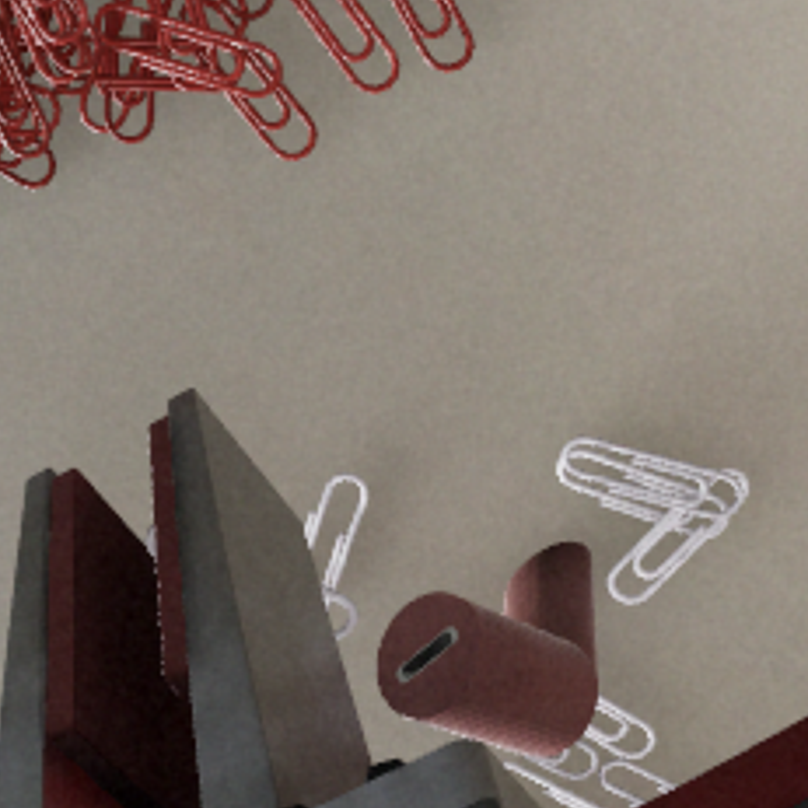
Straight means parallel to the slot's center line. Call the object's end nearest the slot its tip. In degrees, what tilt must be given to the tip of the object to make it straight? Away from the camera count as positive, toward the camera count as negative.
+17°
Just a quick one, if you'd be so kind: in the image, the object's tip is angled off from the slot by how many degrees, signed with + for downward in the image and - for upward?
+4°
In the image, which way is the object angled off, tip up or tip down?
Tip down
